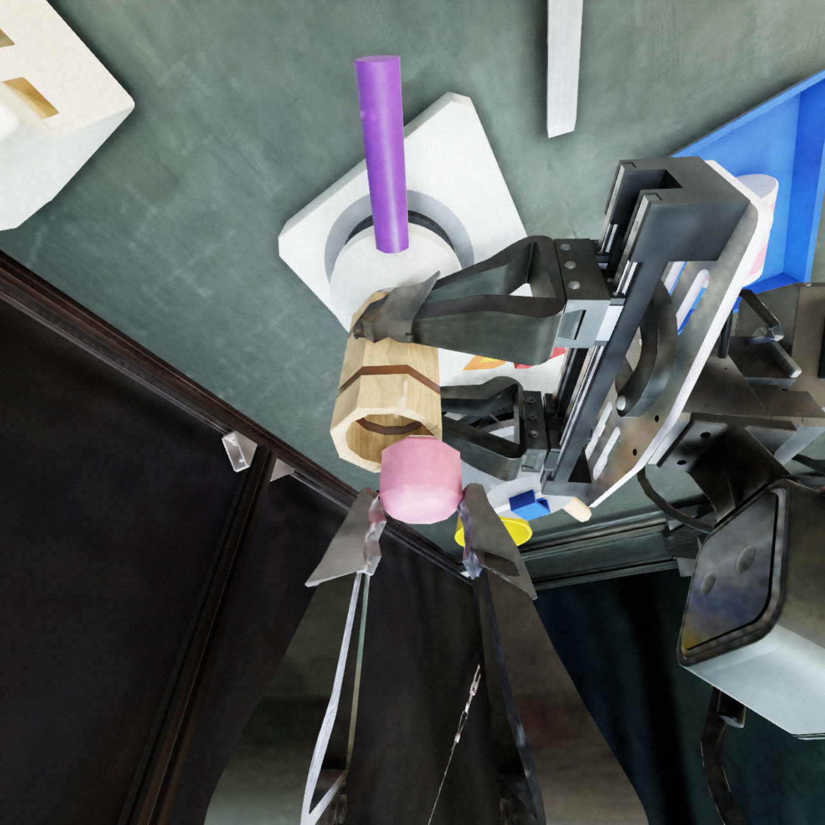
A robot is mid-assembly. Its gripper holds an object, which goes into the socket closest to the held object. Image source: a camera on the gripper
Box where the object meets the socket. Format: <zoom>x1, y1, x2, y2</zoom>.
<zoom>260, 310, 560, 610</zoom>
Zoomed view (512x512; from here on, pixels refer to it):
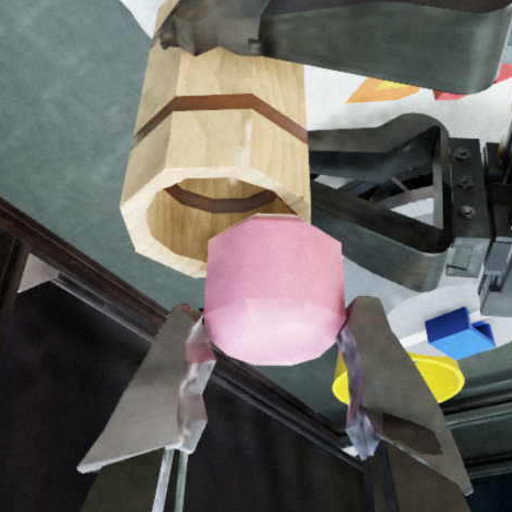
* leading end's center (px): (273, 235)
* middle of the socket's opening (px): (218, 228)
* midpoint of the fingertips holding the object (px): (276, 303)
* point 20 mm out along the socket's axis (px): (213, 306)
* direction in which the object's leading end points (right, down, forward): [0.02, -0.82, 0.58]
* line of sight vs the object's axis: 60.3°
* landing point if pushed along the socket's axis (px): (273, 212)
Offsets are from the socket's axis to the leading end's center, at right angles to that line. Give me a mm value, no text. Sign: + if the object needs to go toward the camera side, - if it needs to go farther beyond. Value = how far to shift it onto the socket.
-6.7
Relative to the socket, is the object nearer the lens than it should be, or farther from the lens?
Nearer
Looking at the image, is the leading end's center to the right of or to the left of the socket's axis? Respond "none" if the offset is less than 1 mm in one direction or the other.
right
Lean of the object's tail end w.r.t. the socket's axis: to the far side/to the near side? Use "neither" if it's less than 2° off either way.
far side
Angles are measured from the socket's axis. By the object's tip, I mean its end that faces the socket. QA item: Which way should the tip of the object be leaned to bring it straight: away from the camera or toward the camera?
The tip should be leaned 5.9° away from the camera.
